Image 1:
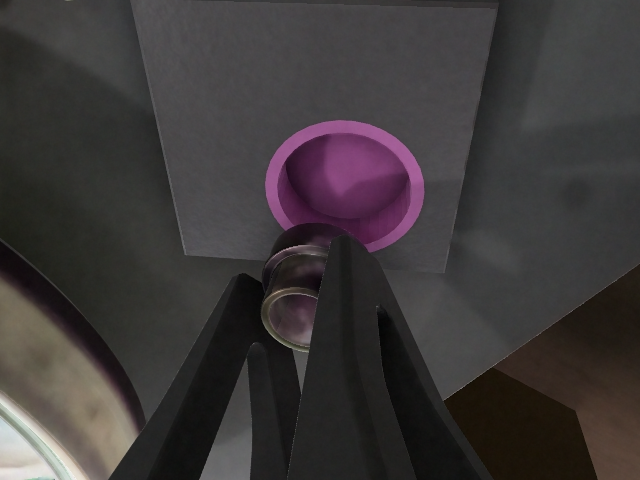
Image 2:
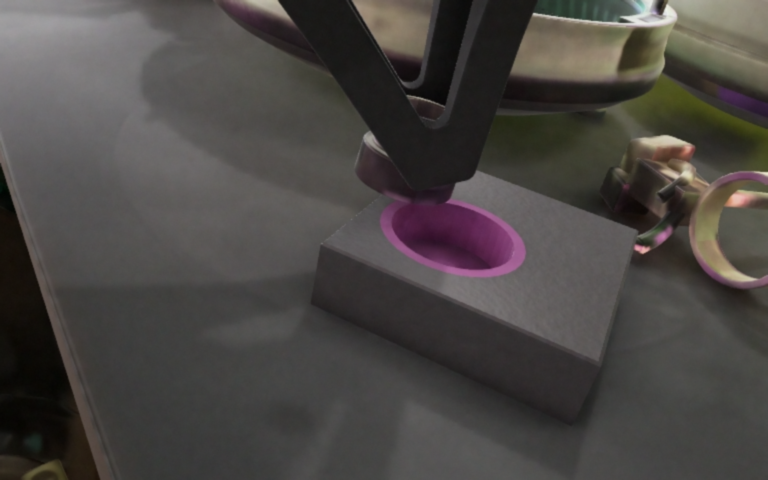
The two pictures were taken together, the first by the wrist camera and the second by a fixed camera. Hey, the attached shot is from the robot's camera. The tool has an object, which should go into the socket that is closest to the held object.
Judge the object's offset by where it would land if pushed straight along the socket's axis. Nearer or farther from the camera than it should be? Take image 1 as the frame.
farther
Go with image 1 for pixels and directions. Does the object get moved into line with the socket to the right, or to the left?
right
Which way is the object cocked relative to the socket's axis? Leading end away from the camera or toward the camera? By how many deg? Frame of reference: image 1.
away, 2 degrees
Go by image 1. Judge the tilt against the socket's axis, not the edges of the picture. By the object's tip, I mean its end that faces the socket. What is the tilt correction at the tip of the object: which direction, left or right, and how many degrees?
Left, 6°
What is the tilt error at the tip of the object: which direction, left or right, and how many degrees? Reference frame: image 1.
Right, 6°
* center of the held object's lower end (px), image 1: x=322, y=265
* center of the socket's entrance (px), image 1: x=343, y=194
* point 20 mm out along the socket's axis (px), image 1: x=336, y=251
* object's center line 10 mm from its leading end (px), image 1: x=312, y=292
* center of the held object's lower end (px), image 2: x=402, y=182
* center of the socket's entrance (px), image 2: x=453, y=233
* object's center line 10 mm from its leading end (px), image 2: x=414, y=145
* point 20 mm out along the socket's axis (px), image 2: x=475, y=156
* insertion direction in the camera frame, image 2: [-0.19, 0.84, 0.51]
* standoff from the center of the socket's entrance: 5 mm
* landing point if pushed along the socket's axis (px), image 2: x=397, y=201
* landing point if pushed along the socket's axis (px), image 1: x=324, y=250
